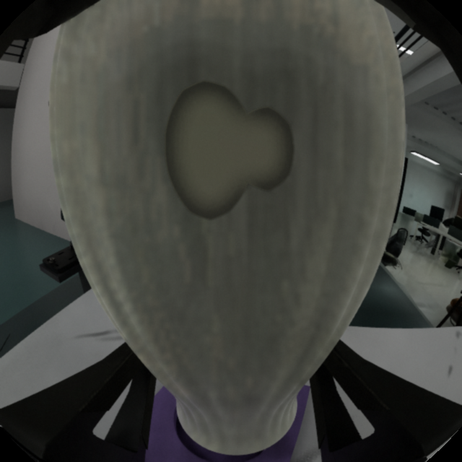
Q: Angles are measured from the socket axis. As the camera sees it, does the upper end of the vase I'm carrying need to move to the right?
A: Yes
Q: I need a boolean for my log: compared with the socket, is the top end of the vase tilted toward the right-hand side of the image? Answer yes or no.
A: no
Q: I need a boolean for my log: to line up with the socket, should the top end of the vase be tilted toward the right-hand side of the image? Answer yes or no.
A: yes
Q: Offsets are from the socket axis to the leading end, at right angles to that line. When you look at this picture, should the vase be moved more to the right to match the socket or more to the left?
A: left
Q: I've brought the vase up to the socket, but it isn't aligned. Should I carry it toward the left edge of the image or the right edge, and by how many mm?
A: The left edge, 4 mm
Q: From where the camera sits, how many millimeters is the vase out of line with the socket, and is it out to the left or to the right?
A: 4 mm, to the right
